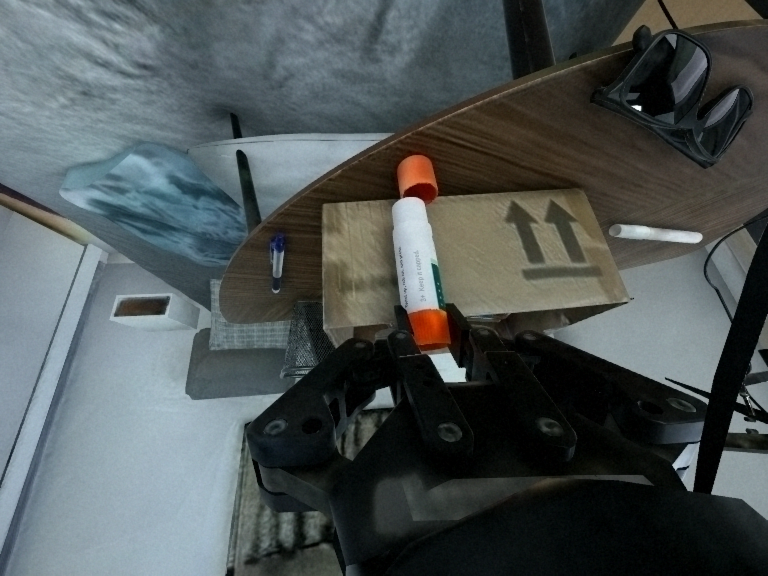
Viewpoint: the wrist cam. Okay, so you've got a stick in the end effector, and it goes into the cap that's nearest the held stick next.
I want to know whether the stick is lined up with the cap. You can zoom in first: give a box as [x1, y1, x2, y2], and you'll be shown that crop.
[350, 150, 510, 310]
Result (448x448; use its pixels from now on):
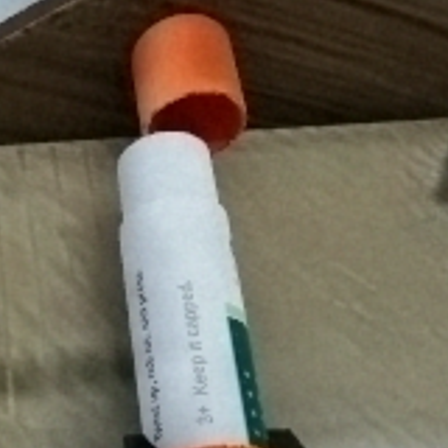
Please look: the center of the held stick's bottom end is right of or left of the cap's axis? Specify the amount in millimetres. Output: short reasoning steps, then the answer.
Leading end at [163, 163], cap at [194, 127]
Gap along the axis ≈ 6.2 mm
Pushed straight in, it lands at [160, 143]
Its miss has a component of 36.5 px left
Scale that way ≈ 3.99 px/mm
Offset = 36.5 / 3.99 = 9.1 mm
Final answer: left, 9.1 mm
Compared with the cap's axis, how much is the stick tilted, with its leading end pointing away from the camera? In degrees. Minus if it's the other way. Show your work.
Leading end at [163, 163]
50 mm back along its center line: [190, 340]
If it were straight, that would be at [193, 341]
The difference has a component of 1.2 px closer to the camera
At about 1.77 px/mm, that's 1.2 / 1.77 = 0.7 mm
Its tail end leans asin(0.7 / 50) = 1° that way, so its leading end points farther from the camera
Final answer: 1
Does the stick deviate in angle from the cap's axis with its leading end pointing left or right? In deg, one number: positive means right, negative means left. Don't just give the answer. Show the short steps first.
Leading end at [163, 163]
50 mm back along its center line: [190, 340]
If it were straight, that would be at [193, 341]
The difference has a component of 3.4 px left
At about 4.4 px/mm, that's 3.4 / 4.4 = 0.8 mm
Its tail end leans asin(0.8 / 50) = 1° that way, so its leading end points right
Final answer: 1
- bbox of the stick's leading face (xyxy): [117, 131, 209, 191]
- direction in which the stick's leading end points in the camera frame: [-0.09, -0.92, 0.38]
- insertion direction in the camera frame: [-0.11, -0.92, 0.37]
